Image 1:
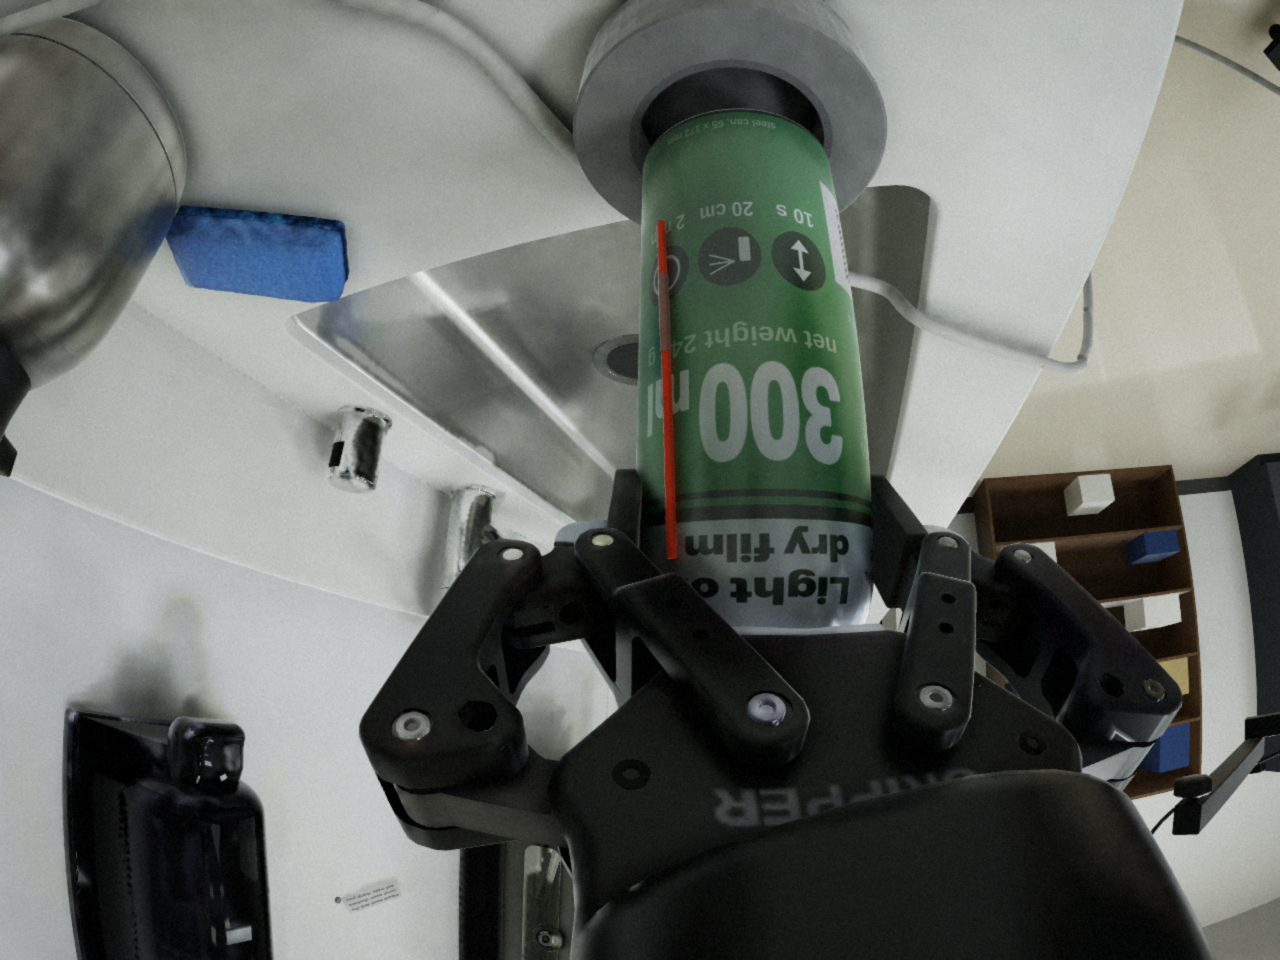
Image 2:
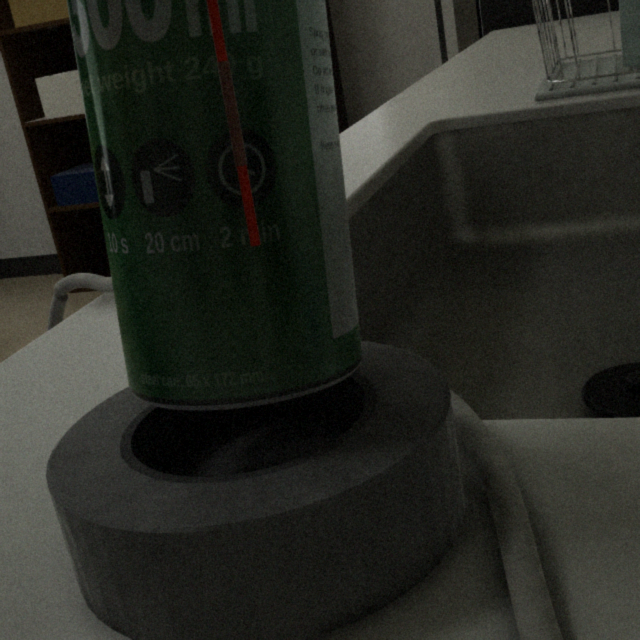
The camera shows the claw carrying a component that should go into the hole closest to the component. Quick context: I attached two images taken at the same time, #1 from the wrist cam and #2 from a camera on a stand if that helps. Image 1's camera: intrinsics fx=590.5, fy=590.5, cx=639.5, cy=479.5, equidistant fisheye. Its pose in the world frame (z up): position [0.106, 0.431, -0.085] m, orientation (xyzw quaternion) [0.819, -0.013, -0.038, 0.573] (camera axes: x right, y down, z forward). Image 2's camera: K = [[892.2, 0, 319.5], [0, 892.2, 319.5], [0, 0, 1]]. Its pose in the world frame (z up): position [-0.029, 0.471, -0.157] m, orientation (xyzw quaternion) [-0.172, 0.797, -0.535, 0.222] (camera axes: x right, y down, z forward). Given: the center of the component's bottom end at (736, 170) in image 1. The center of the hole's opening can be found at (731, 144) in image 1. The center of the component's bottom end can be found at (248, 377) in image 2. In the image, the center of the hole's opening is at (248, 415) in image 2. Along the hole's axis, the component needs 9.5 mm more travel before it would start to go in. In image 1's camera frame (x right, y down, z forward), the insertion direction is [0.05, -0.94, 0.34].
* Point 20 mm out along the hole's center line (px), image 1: (734, 179)
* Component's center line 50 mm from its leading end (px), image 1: (745, 287)
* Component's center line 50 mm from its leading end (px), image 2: (224, 201)
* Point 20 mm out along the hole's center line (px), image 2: (234, 350)
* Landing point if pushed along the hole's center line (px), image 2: (254, 407)
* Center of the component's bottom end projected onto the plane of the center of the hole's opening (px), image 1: (734, 154)
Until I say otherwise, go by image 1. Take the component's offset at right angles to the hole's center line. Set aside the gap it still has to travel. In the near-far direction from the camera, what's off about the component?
It's too far from the camera.
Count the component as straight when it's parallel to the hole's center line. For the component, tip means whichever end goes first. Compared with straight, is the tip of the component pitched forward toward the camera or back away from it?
The tip is pitched forward toward the camera.
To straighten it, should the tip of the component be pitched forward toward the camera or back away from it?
The tip should be pitched back away from the camera.
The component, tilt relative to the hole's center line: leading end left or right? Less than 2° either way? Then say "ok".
ok
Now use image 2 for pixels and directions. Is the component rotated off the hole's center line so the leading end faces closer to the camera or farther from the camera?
Closer
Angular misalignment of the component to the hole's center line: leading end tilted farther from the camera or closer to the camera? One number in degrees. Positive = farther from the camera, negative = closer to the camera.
-6.9
